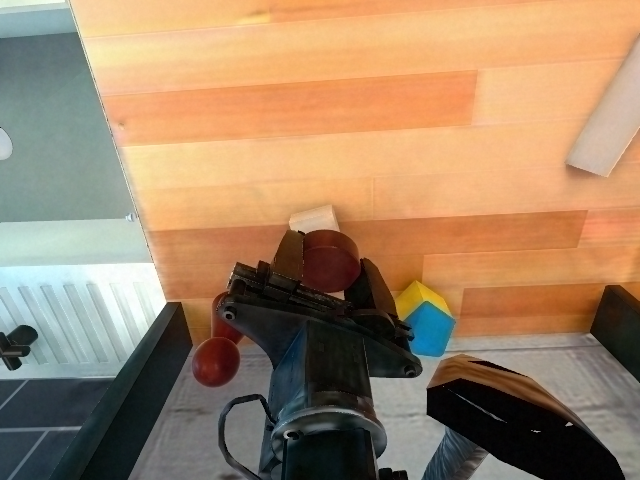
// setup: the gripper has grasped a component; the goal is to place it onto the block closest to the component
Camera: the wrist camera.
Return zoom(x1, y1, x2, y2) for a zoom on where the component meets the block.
zoom(250, 190, 390, 330)
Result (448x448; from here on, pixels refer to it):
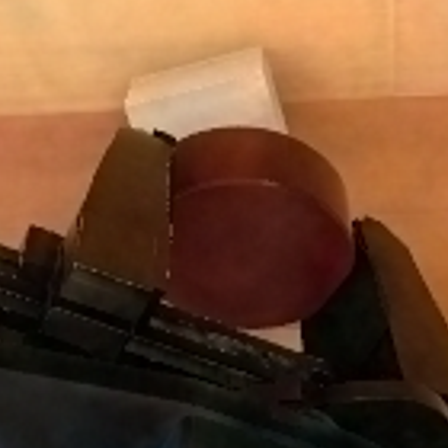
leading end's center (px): [244, 202]
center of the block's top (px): [213, 151]
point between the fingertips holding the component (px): [238, 218]
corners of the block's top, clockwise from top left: [122, 105], [264, 70], [300, 196], [165, 227]
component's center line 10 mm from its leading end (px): [241, 239]
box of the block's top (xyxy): [122, 70, 300, 227]
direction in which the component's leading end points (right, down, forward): [0.07, -0.67, 0.74]
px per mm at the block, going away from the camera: 4.3
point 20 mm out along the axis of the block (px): [209, 197]
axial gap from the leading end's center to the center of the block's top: 18.4 mm
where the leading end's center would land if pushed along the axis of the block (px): [244, 160]

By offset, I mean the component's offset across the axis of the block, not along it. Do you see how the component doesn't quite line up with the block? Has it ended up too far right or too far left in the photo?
It's ended up too far right.

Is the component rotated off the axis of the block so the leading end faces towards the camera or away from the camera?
towards

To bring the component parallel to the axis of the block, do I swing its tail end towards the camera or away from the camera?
towards

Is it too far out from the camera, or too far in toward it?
Too far out from the camera, 1.6 mm.

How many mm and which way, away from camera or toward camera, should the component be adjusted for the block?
1.6 mm toward the camera.
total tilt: 16°
